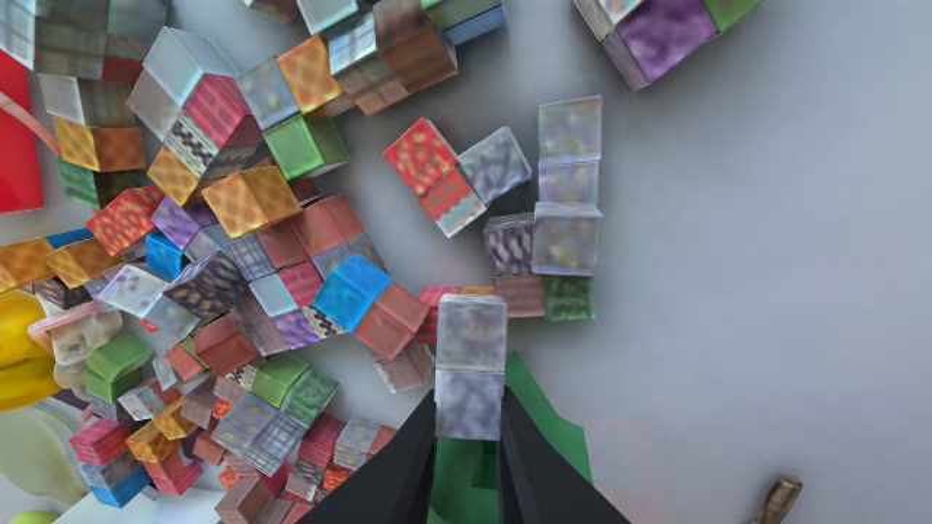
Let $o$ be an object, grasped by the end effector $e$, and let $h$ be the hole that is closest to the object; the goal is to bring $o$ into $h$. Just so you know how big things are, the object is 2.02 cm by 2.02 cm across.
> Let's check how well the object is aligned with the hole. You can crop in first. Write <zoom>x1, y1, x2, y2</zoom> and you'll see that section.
<zoom>310, 214, 620, 524</zoom>
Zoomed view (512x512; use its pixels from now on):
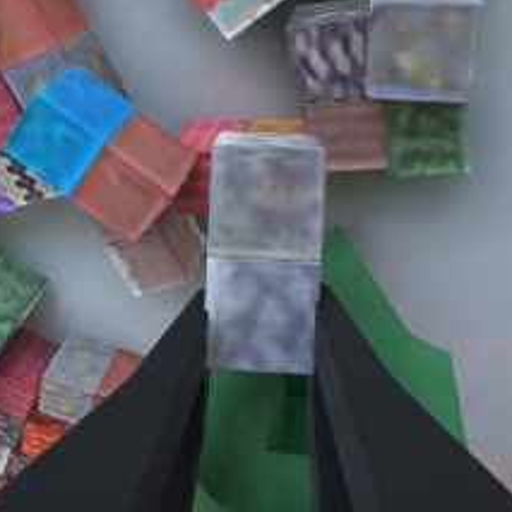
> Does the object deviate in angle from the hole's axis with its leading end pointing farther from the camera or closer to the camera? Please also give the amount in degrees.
20 deg closer
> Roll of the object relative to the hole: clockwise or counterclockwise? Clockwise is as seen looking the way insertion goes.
Counterclockwise
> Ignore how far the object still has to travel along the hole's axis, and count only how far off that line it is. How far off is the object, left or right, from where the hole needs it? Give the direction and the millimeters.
11.8 mm left
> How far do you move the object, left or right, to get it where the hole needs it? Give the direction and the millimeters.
11.8 mm right
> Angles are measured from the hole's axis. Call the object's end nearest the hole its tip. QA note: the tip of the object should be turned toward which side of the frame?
Right
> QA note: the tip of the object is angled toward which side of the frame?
Left
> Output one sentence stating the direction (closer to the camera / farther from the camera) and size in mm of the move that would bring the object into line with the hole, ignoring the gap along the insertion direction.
Move it 1.0 mm farther from the camera.
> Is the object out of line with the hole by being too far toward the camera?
Yes
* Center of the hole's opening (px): (325, 404)
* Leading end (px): (259, 345)
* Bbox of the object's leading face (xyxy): [201, 318, 316, 377]
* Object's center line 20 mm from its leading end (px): (264, 242)
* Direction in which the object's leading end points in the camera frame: [-0.04, 1.00, 0.02]
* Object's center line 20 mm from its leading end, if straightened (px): (247, 261)
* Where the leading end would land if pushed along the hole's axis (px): (269, 415)
